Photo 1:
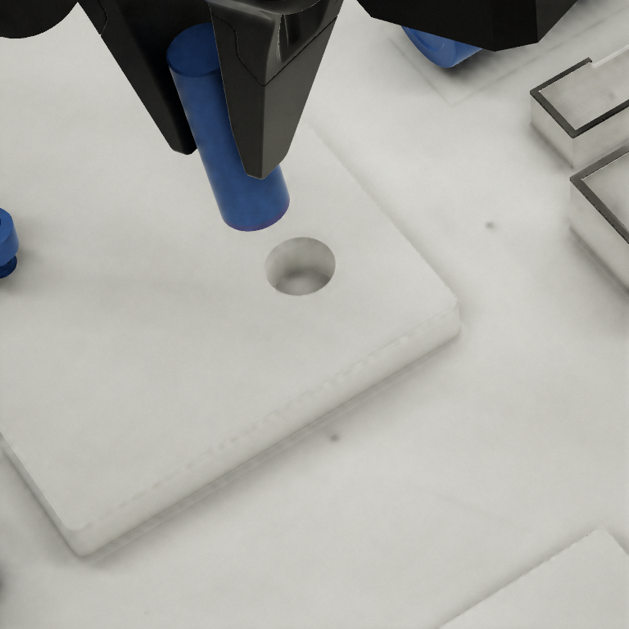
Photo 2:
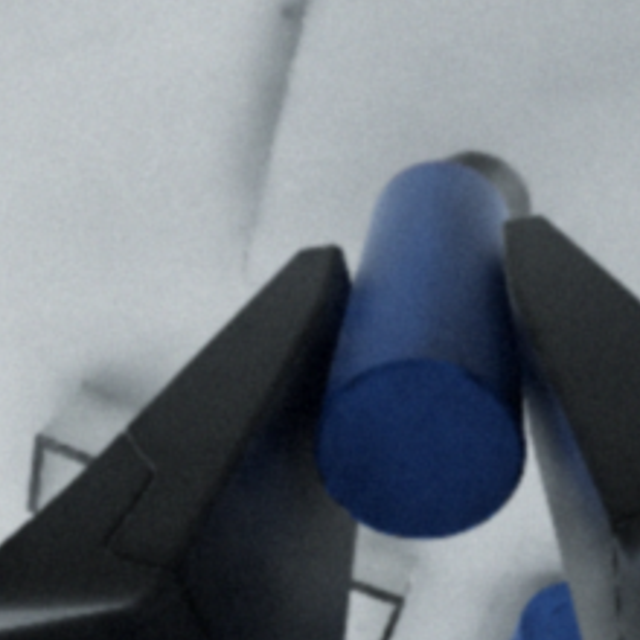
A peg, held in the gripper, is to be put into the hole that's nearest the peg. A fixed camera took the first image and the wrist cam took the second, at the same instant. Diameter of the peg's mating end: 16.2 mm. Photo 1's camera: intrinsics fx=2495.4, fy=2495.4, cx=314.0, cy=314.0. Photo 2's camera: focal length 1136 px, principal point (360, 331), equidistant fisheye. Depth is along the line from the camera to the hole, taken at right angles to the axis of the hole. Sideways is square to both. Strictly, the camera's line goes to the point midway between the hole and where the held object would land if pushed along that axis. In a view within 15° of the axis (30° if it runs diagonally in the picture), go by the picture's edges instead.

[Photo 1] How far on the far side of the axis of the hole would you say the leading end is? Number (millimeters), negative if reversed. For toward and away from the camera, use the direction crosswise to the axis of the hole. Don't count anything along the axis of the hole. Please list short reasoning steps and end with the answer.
Photo 1: leading end at (255, 205), hole at (299, 265)
Photo 2: leading end at (440, 225), hole at (473, 208)
Let g be the gap along the axis, d the offset away from photo 1's camera, and s the offset to the right in photo 1
s ≈ -7.7 mm
In photo 1 it looks 14.8 mm out along the axis: 0.59 g + 0.81 d + 0.01 s = 14.8
In photo 2 it looks -2.7 mm across the axis (right is positive): 0.94 d - 0.35 s = -2.7
Solving: g = 33.1 mm, d = -5.7 mm
Final answer: -5.7
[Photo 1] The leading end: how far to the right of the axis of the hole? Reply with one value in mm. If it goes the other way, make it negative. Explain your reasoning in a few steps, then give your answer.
Leading end at (255, 205), hole at (299, 265)
Gap along the axis ≈ 33.2 mm
Pushed straight in, it lands at (271, 290)
Its miss has a component of 32.5 px left
Scale that way ≈ 4.24 px/mm
Offset = 32.5 / 4.24 = 7.7 mm
Final answer: -7.7
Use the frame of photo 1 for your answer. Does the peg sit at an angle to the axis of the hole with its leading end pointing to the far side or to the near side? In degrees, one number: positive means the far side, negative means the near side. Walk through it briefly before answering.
Leading end at (255, 205)
50 mm back along its center line: (201, 48)
If it were straight, that would be at (229, 61)
The difference has a component of 19.7 px to the far side
At about 3.64 px/mm, that's 19.7 / 3.64 = 5.4 mm
Its tail end leans asin(5.4 / 50) = 6° that way, so its leading end points to the near side
Final answer: -6
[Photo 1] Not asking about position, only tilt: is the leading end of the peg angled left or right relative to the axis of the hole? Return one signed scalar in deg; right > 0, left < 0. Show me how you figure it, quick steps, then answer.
Leading end at (255, 205)
50 mm back along its center line: (201, 48)
If it were straight, that would be at (229, 61)
The difference has a component of 25.5 px left
At about 4.8 px/mm, that's 25.5 / 4.8 = 5.3 mm
Its tail end leans asin(5.3 / 50) = 6° that way, so its leading end points right
Final answer: 6
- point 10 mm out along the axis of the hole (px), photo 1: (295, 240)
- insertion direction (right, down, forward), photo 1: [0.09, 0.56, 0.82]
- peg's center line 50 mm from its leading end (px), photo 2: (428, 454)
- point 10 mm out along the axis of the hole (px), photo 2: (463, 232)
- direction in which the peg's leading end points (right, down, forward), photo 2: [0.08, -0.43, 0.90]
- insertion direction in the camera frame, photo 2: [0.23, -0.43, 0.87]
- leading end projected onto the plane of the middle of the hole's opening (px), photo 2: (479, 145)
